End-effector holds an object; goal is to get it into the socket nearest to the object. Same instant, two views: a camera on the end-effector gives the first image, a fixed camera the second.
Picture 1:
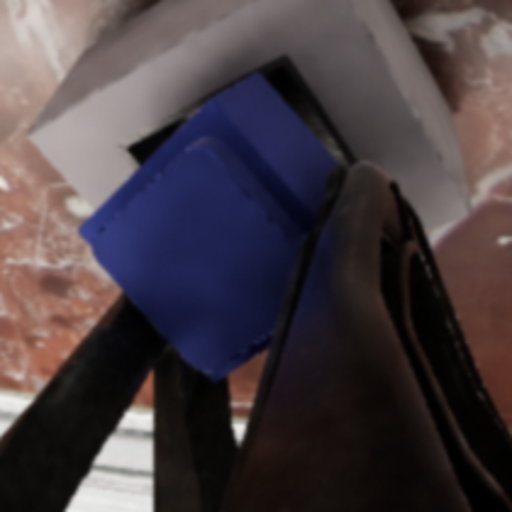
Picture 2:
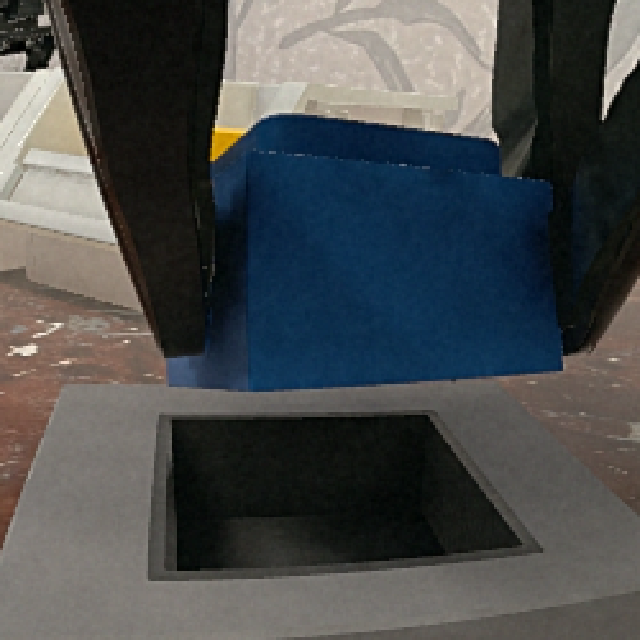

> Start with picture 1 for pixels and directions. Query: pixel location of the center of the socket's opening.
(253, 178)
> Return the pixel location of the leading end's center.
(256, 206)
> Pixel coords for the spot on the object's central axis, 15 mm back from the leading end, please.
(223, 242)
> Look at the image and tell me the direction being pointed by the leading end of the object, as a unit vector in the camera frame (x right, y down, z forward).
[0.34, -0.37, 0.86]
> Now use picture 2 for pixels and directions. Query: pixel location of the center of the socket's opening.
(321, 478)
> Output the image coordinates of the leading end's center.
(348, 382)
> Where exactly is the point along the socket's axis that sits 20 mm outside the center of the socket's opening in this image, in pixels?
(327, 297)
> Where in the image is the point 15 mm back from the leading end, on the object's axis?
(342, 239)
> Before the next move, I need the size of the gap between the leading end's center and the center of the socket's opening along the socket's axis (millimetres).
10.7
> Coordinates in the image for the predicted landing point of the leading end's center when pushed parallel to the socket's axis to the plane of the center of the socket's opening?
(345, 473)
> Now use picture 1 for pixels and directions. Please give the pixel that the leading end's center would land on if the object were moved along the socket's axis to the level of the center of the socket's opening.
(263, 168)
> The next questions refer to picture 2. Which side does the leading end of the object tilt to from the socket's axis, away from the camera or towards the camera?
Towards
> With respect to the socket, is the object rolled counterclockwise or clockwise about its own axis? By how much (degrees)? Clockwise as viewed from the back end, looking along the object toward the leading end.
15° counterclockwise
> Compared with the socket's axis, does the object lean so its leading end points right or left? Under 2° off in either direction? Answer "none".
Right
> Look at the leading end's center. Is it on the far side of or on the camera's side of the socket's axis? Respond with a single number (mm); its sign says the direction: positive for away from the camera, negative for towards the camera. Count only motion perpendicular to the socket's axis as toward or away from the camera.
+1.5
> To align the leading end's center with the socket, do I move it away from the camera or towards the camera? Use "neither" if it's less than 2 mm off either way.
neither
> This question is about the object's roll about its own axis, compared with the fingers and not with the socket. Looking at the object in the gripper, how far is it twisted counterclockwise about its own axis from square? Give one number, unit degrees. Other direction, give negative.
+13
